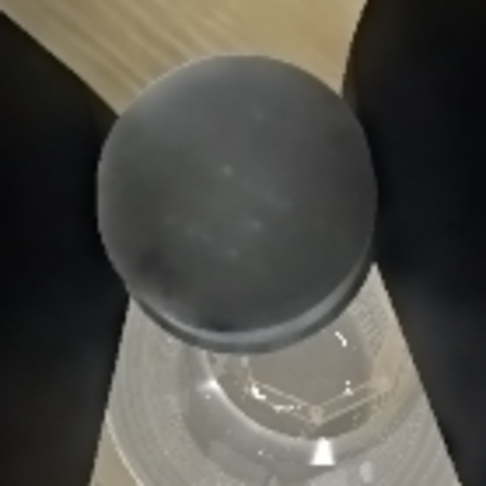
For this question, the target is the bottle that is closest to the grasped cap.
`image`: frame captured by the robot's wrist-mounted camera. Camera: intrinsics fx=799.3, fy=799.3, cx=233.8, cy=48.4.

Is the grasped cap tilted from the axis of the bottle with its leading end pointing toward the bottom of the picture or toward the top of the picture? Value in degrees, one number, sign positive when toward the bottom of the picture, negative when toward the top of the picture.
0
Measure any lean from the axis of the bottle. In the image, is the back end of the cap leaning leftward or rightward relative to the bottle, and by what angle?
Leftward, 4°
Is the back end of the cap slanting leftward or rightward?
It slants leftward.
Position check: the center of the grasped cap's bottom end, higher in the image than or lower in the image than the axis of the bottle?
Higher
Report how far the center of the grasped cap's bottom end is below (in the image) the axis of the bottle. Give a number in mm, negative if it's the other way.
-9.6
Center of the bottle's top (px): (314, 312)
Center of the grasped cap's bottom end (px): (243, 210)
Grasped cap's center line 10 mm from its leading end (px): (234, 186)
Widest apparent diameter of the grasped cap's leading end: 273 px
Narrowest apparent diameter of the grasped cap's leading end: 268 px
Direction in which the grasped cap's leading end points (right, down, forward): [0.09, 0.41, 0.91]
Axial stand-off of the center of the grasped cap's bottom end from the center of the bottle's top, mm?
Hard to tell from nearly end-on: roughly 3 to 14 mm. A look from the side would help.
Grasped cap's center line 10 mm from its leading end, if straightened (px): (242, 186)
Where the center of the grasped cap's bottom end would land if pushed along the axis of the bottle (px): (244, 223)
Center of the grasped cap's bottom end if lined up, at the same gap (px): (318, 305)
